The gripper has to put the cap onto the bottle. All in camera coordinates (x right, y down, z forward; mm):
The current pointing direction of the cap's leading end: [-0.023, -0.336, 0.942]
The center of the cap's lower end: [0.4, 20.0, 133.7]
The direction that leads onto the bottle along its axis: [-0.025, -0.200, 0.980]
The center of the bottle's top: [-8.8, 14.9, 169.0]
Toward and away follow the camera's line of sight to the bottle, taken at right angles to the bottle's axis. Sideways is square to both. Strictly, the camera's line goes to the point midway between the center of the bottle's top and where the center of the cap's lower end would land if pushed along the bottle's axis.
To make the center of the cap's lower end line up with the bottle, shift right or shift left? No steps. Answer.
Left

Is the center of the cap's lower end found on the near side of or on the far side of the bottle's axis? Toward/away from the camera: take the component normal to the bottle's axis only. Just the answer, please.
Near side

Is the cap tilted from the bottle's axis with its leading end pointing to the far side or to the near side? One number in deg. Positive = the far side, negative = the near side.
-8.1
